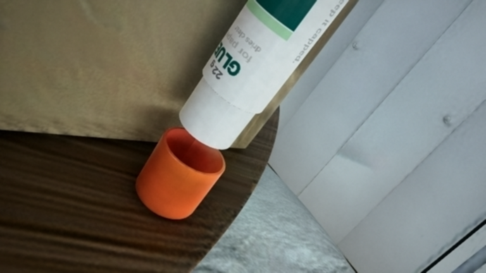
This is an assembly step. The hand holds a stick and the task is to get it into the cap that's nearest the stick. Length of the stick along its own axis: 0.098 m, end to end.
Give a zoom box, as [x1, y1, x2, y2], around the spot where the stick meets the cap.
[120, 0, 390, 270]
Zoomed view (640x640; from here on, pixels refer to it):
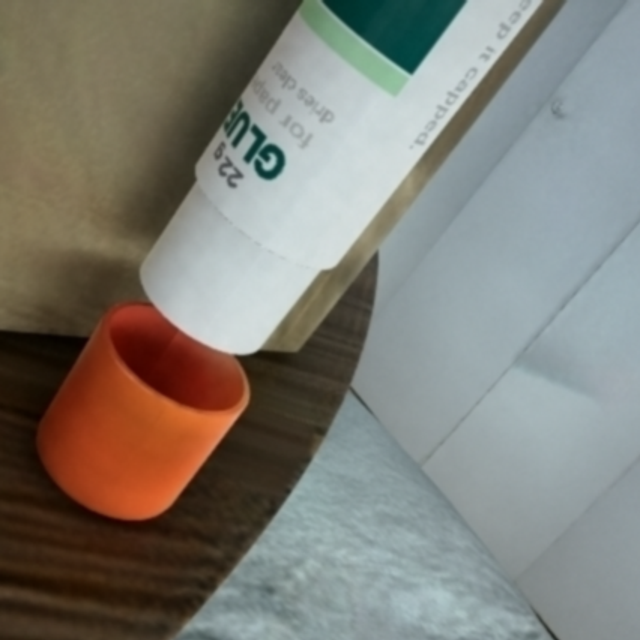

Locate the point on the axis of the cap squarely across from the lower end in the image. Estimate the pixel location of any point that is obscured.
(198, 328)

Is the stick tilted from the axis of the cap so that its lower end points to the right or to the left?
Left

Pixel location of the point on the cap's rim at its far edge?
(198, 326)

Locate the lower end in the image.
(203, 303)

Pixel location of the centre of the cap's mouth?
(178, 356)

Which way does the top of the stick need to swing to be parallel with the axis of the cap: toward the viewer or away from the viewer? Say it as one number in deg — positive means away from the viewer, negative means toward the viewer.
0

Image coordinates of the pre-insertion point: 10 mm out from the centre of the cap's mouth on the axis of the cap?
(210, 309)

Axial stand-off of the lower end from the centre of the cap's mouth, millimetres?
6.1 mm

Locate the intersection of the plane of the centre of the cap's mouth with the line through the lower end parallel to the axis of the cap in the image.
(185, 330)

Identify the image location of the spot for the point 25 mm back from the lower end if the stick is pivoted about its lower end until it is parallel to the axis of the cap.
(285, 180)

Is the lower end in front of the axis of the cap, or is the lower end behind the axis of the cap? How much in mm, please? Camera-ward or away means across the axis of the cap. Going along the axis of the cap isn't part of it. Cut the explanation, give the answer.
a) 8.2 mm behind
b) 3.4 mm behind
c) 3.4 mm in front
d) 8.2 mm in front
a

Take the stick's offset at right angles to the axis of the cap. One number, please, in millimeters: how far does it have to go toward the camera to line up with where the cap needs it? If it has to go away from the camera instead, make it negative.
+8.2 mm

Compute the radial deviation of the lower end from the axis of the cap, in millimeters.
8.3 mm
